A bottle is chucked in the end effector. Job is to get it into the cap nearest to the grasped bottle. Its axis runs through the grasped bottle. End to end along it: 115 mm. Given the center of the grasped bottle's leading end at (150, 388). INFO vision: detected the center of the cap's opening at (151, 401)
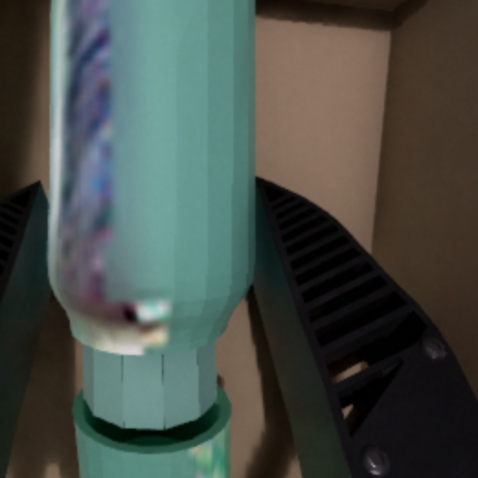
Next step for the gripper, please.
It's lined up and straight, so guide it straight in.
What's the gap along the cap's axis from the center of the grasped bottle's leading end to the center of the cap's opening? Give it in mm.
3.1 mm
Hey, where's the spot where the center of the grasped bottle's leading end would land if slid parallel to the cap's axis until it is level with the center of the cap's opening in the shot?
(150, 401)
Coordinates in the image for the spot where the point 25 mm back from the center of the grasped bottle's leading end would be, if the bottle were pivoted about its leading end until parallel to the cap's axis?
(149, 290)
